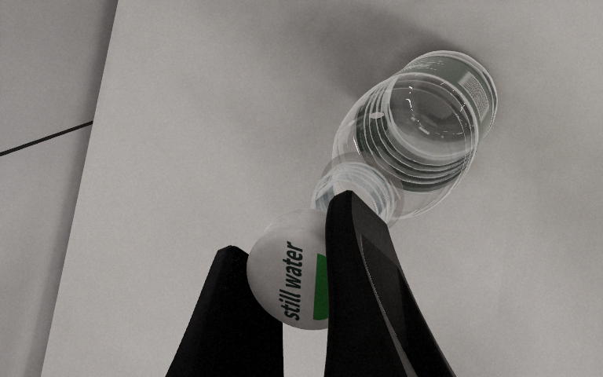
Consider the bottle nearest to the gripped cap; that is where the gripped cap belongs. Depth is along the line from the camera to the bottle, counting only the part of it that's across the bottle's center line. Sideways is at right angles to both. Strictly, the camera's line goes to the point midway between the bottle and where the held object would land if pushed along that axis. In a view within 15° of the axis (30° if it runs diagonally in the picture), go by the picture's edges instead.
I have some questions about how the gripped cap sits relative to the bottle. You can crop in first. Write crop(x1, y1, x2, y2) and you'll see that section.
crop(190, 120, 420, 350)
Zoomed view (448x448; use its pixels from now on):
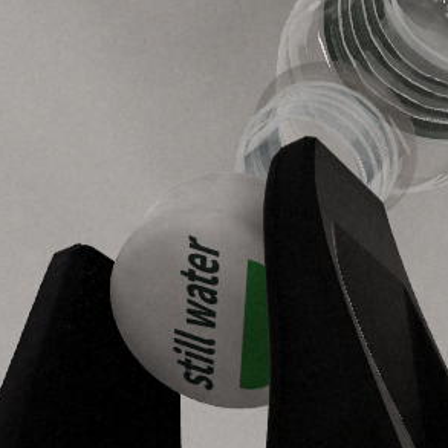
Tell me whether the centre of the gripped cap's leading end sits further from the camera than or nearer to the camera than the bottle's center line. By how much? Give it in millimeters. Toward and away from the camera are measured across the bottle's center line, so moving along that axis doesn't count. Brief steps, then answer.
Leading end at (240, 271), bottle at (298, 181)
Gap along the axis ≈ 36.4 mm
Pushed straight on, it lands at (325, 172)
Its miss has a component of 23.8 px nearer to the camera
Scale that way ≈ 4.98 px/mm
Offset = 23.8 / 4.98 = 4.8 mm
Final answer: 4.8 mm nearer
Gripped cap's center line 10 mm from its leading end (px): (218, 308)
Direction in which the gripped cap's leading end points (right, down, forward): [0.32, -0.40, 0.86]
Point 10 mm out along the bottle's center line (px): (277, 204)
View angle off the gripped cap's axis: 36°
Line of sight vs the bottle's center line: 32°
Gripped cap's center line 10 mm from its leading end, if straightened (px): (210, 305)
